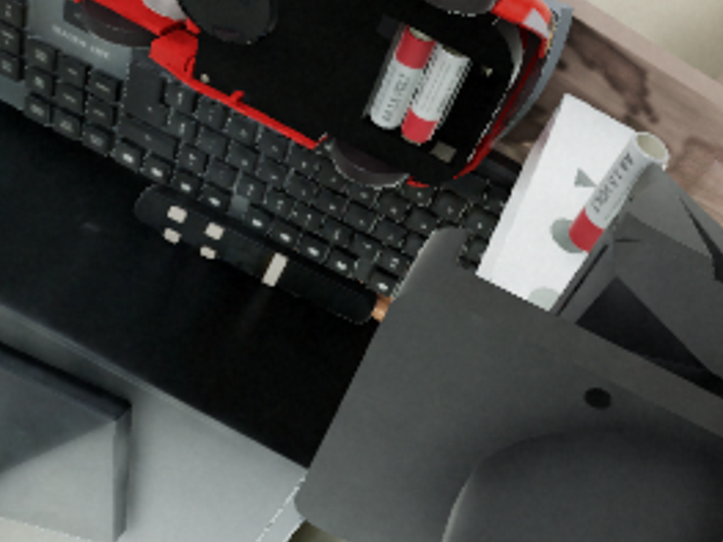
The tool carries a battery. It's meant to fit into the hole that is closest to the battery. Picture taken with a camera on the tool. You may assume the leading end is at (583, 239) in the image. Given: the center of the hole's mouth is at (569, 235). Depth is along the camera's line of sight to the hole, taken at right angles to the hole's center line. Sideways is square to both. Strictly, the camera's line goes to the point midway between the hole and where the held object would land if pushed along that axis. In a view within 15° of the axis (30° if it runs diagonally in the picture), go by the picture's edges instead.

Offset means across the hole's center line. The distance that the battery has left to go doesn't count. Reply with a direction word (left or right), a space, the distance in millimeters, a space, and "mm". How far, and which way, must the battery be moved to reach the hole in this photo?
left 5.0 mm

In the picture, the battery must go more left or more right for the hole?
More left

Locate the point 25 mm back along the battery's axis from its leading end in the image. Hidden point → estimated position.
(615, 195)

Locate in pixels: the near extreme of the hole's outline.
(559, 247)

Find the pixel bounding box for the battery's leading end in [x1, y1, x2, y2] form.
[567, 224, 598, 255]

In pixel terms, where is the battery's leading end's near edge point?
(575, 250)

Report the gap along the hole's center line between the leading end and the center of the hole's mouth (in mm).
3.4

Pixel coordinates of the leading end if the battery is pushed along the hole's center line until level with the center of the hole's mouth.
(578, 245)
